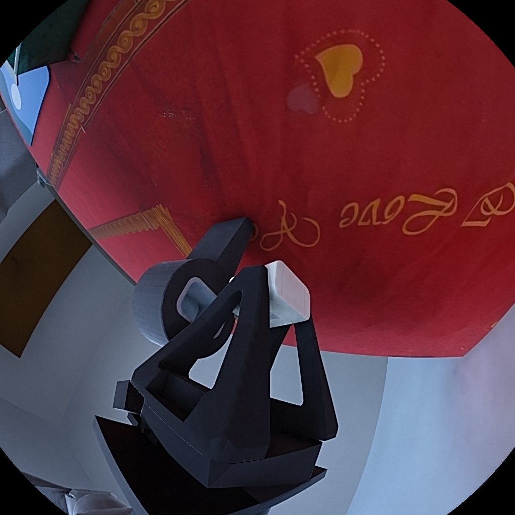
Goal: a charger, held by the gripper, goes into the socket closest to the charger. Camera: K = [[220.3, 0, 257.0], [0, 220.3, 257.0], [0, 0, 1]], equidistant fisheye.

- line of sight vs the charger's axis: 47°
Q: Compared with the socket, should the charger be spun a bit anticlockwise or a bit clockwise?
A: clockwise
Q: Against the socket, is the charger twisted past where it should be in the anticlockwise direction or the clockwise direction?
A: anticlockwise
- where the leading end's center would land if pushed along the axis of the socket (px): (215, 307)
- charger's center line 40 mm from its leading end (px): (284, 294)
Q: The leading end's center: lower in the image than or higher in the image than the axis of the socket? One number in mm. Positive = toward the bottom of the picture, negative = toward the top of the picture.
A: -2
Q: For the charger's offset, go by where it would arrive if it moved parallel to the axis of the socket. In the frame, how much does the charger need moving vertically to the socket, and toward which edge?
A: 2 mm, toward the bottom edge
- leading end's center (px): (228, 309)
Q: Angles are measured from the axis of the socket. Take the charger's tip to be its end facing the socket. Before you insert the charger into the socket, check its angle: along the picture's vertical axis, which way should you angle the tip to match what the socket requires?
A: Up
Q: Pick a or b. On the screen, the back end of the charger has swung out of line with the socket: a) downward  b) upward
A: b
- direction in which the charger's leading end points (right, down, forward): [-0.79, 0.32, 0.52]
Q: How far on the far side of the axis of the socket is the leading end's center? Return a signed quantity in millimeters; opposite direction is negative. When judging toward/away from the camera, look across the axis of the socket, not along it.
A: 9
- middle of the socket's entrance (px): (205, 309)
